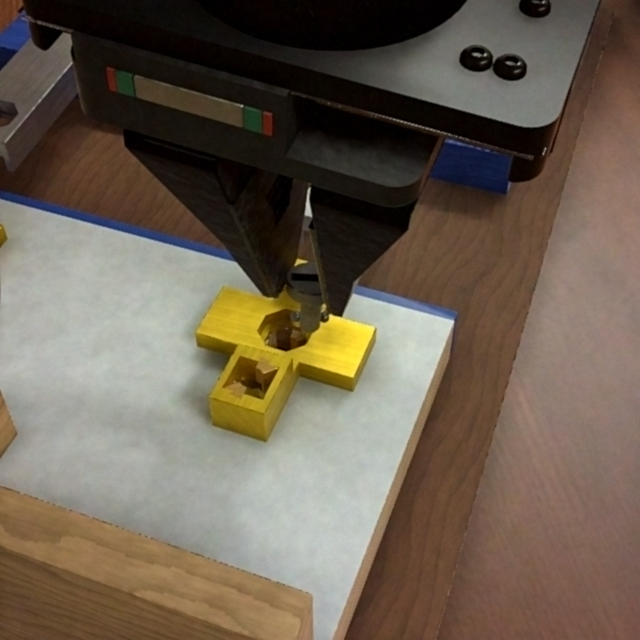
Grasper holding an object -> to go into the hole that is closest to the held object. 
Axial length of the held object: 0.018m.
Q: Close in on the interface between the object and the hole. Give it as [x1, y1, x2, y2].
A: [200, 210, 400, 410]
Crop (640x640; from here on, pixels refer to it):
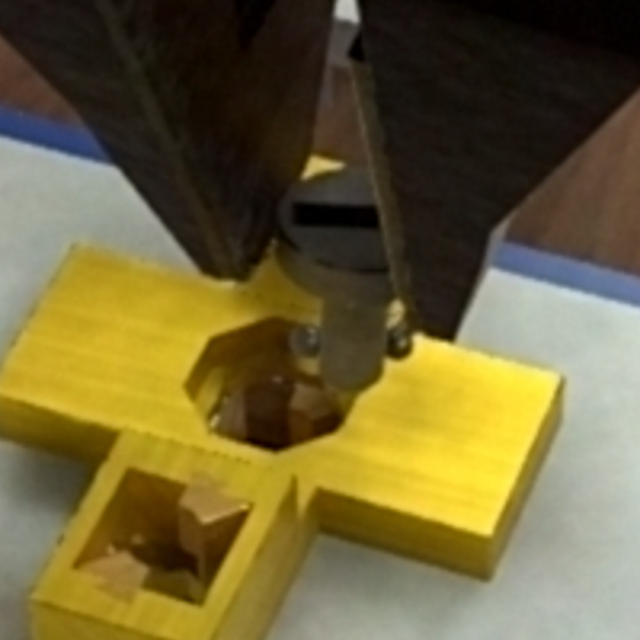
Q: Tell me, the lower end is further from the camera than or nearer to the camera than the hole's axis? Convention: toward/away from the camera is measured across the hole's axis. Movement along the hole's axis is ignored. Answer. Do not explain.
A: Nearer
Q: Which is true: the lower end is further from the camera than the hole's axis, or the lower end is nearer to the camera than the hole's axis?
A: Nearer
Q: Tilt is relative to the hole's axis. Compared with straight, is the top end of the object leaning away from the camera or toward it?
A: Away
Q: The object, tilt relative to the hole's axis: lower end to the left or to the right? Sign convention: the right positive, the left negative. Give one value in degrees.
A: -4
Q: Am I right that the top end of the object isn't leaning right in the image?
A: No
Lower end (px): (349, 380)
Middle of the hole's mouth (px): (274, 383)
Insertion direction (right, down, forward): [0.00, 0.67, 0.74]
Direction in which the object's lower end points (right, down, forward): [-0.06, 0.76, 0.65]
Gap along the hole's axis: 3 mm
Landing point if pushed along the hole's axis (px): (350, 406)
